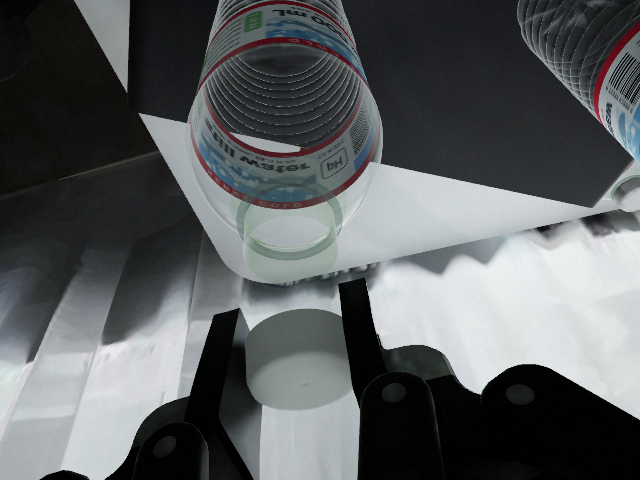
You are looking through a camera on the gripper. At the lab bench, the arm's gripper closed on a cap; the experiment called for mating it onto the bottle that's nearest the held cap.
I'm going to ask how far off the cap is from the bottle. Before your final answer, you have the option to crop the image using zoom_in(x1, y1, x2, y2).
zoom_in(130, 80, 460, 410)
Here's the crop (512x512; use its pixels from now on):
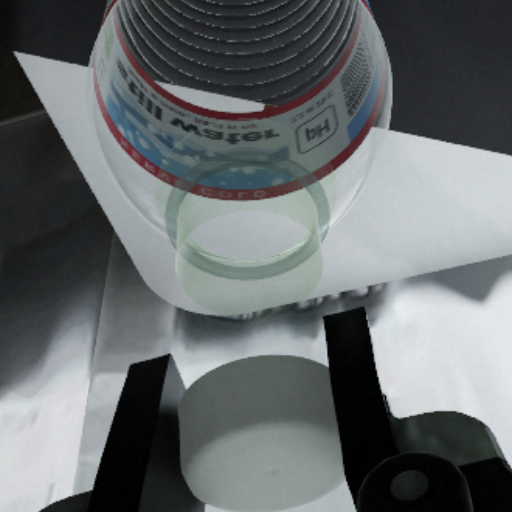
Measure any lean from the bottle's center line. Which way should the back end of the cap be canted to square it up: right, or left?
It should be canted left.
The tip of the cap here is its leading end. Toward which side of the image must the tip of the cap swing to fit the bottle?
Right
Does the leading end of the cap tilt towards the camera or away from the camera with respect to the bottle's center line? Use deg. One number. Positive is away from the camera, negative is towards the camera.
0.0
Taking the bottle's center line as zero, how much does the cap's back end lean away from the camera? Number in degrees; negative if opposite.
0.0
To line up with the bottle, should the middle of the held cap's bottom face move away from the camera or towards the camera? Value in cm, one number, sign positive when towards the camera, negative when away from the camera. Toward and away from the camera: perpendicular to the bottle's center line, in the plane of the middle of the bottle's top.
1.65
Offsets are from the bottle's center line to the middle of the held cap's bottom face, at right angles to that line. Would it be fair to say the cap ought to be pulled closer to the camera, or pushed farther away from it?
pulled
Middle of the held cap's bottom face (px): (264, 409)
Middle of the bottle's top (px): (248, 223)
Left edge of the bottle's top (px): (164, 226)
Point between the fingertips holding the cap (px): (261, 379)
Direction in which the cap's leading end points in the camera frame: [-0.13, -0.68, 0.73]
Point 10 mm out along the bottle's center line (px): (249, 263)
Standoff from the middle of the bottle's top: 2.68 cm
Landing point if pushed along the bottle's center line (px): (258, 289)
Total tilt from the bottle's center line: 3.1°
